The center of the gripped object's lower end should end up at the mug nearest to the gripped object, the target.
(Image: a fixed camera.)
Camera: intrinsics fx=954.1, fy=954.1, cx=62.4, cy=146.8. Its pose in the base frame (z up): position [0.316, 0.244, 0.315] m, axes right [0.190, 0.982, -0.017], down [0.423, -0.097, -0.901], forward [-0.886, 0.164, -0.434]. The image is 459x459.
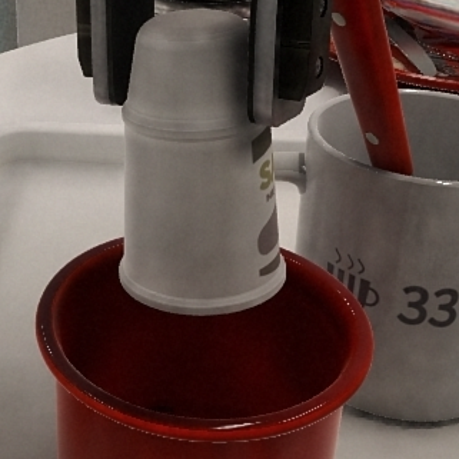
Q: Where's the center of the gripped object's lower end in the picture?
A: (201, 273)

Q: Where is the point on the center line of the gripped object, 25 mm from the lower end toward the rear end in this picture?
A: (198, 190)

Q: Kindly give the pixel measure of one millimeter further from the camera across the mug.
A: 2.1

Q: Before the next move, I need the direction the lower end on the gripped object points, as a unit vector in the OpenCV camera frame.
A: [0.08, 0.93, 0.36]

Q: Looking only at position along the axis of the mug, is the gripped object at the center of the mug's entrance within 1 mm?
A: no

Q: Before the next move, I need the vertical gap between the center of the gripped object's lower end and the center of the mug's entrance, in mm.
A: 10.3 mm

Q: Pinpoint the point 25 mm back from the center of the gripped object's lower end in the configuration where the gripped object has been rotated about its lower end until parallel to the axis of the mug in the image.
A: (206, 193)

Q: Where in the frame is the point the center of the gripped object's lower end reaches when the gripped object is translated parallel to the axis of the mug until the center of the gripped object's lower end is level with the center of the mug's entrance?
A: (200, 304)

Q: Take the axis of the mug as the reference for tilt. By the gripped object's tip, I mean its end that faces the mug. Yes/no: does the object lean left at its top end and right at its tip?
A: yes

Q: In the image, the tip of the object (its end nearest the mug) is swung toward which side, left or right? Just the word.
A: right

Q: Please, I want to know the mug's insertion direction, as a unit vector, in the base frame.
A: [0.00, 0.00, -1.00]

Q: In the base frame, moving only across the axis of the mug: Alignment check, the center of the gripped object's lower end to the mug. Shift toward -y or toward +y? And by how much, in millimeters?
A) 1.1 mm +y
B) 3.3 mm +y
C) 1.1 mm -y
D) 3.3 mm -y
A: C

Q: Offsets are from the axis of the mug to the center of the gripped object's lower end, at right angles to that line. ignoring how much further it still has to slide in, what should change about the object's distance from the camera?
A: make it closer

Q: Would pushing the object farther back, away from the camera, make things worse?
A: Yes

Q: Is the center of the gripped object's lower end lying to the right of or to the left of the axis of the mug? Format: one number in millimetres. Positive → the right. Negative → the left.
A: -0.8

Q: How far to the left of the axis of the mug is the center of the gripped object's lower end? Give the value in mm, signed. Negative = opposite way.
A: +0.8

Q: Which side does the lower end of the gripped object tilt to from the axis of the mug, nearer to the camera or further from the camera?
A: nearer

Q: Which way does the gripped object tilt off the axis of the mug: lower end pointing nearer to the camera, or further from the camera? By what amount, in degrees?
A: nearer, 4.1 deg

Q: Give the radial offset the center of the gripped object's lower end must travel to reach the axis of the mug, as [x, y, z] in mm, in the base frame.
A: [5.3, -1.1, 0.0]
